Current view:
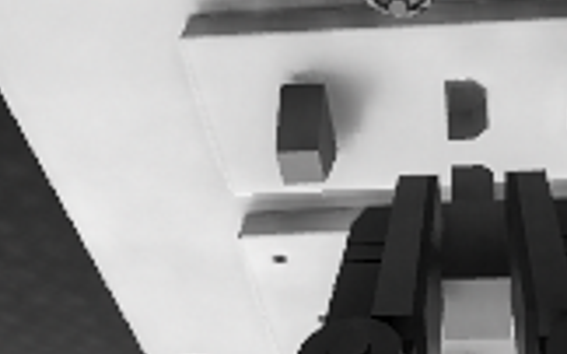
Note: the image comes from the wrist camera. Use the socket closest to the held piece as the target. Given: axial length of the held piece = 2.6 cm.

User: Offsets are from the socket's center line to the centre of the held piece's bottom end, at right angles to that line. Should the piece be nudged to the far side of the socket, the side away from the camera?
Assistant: Yes
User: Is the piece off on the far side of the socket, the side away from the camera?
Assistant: No
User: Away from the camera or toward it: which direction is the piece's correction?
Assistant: Away from the camera.
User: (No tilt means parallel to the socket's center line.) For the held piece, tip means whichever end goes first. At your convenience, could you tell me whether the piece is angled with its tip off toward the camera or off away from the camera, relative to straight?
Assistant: Toward
